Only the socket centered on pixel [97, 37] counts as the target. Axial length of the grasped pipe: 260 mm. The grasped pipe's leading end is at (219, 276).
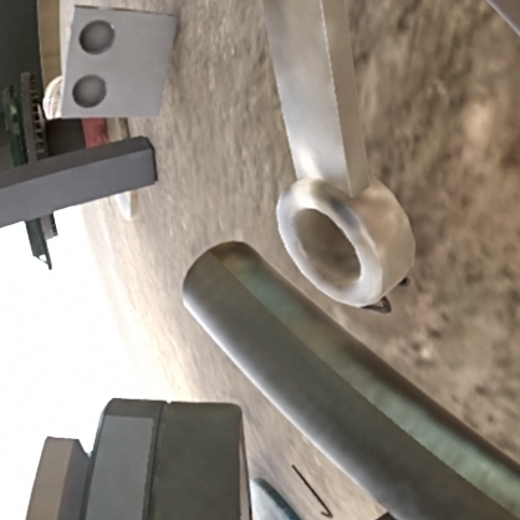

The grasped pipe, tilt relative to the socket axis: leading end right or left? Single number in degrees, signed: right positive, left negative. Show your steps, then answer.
Leading end at (219, 276)
50 mm back along its center line: (332, 386)
If it were straight, that would be at (309, 399)
The difference has a component of 28.2 px right
At about 4.12 px/mm, that's 28.2 / 4.12 = 6.8 mm
Its tail end leans asin(6.8 / 50) = 8° that way, so its leading end points left
Answer: -8
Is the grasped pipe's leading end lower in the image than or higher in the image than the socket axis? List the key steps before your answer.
Leading end at (219, 276), socket at (97, 37)
Gap along the axis ≈ 266.3 mm
Pushed straight in, it lands at (93, 59)
Its miss has a component of 18.7 px toward the bottom of the picture
Scale that way ≈ 1.29 px/mm
Offset = 18.7 / 1.29 = 14.5 mm
Answer: Lower
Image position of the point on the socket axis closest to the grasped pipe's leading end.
(227, 228)
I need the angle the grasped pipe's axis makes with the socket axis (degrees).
8°
